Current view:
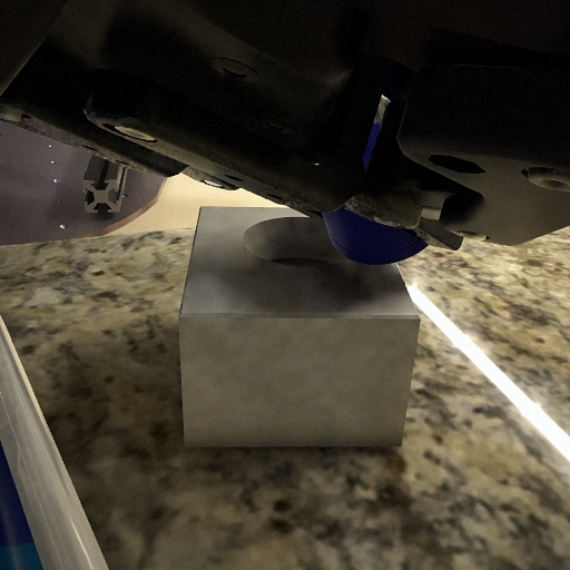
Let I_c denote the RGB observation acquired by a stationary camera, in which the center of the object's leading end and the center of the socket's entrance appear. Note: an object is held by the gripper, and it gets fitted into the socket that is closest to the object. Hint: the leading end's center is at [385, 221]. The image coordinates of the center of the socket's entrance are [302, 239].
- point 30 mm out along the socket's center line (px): [307, 130]
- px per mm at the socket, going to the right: 3.6

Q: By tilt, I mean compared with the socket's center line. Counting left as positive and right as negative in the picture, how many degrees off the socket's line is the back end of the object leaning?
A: 15.7°

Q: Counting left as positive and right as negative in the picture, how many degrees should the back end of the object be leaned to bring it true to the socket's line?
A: -15.7°
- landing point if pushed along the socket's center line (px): [382, 250]
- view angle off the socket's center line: 65.9°

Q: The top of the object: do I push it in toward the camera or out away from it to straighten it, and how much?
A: Out away from the camera, 23.3 degrees

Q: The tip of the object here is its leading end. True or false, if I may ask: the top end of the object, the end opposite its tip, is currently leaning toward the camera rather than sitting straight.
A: True

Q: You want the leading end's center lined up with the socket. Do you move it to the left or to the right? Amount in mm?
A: 21.7 mm left
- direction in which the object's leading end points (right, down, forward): [0.28, 0.62, 0.73]
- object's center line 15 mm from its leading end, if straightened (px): [391, 166]

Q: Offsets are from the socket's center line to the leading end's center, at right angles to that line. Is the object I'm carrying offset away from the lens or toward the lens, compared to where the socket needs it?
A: It's offset toward the lens.

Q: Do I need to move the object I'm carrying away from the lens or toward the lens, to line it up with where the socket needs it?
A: I need to move it away from the lens.
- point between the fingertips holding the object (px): [391, 195]
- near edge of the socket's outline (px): [296, 265]
